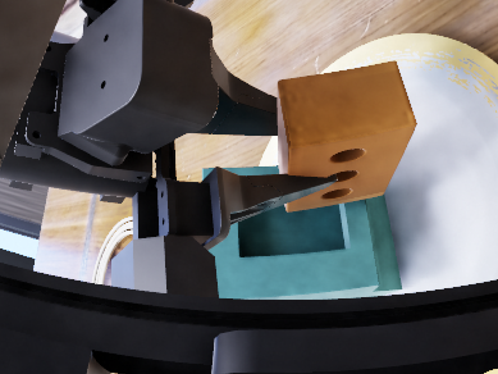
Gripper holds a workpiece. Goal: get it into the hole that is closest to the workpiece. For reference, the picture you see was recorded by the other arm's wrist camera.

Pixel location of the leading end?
(329, 178)

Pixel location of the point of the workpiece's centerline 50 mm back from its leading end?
(337, 146)

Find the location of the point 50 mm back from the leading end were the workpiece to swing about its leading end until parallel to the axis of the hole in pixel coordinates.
(341, 143)

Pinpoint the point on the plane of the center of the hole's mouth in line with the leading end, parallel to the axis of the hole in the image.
(329, 180)

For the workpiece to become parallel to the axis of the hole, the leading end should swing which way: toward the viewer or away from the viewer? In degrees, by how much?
toward, 2°

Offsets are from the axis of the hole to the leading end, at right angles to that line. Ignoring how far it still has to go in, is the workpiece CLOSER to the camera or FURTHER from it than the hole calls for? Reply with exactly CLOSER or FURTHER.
FURTHER

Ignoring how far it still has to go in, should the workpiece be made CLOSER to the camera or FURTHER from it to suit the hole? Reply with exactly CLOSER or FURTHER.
CLOSER

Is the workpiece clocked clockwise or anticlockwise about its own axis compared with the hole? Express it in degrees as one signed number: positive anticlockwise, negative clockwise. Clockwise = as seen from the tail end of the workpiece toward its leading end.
4

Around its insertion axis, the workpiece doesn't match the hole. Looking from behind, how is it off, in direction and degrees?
Counter-clockwise by 4°

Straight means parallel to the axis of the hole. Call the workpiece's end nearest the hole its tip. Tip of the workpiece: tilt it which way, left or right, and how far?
2° to the left

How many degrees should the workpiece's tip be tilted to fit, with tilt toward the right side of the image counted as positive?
-2°

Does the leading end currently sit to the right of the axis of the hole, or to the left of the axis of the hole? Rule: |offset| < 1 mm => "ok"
right

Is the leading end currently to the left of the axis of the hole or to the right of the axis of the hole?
right
